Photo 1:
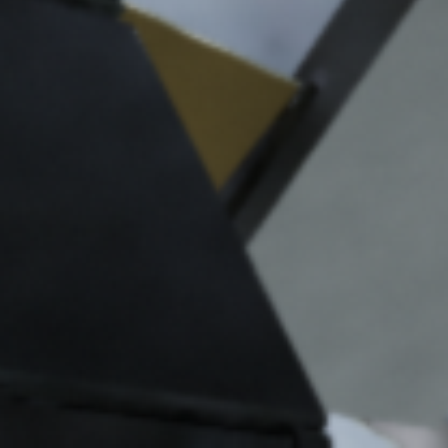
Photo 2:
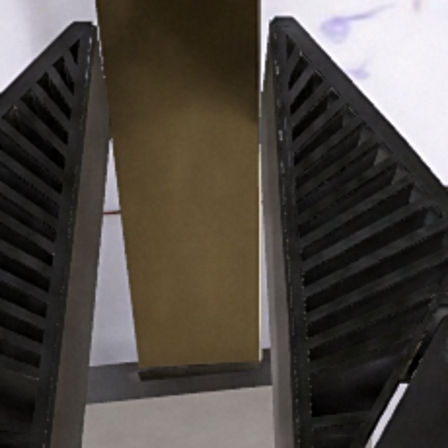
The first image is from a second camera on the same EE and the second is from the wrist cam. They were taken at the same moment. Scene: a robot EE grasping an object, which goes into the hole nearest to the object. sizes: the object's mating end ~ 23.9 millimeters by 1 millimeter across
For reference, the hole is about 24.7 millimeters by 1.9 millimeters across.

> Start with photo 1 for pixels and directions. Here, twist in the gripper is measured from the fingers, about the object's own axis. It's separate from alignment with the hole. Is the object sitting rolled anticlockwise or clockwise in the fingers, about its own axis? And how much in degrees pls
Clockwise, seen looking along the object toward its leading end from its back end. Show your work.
Across its leading end, its midline runs from (189, 224) to (301, 81)
Square in the fingers, that would run from (188, 221) to (302, 84)
So it's rolled about 2° anticlockwise
Answer: anticlockwise, 2°
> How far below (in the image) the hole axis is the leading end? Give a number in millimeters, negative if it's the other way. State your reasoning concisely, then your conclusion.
Leading end at (244, 154), hole at (262, 162)
Gap along the axis ≈ 2.6 mm
Pushed straight in, it lands at (262, 158)
Its miss has a component of 3.7 px toward the top of the picture
Scale that way ≈ 9.34 px/mm
Offset = 3.7 / 9.34 = 0.4 mm
Answer: -0.4
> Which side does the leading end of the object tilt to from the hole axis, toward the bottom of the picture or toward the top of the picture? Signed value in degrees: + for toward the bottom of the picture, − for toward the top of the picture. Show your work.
Leading end at (244, 154)
10 mm back along its center line: (168, 119)
If it were straight, that would be at (171, 140)
The difference has a component of 20.0 px toward the top of the picture
At about 9.42 px/mm, that's 20.0 / 9.42 = 2.1 mm
Its back end leans asin(2.1 / 10) = 12° that way, so its leading end points toward the bottom of the picture
Answer: 12
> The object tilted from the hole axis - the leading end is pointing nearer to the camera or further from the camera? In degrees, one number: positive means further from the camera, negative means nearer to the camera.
-8
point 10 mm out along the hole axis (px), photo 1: (190, 147)
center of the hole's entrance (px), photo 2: (200, 370)
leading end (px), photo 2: (200, 362)
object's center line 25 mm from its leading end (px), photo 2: (195, 272)
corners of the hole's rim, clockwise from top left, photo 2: (137, 372), (263, 359), (263, 368), (138, 381)
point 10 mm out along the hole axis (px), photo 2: (195, 347)
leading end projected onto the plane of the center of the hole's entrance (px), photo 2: (201, 368)
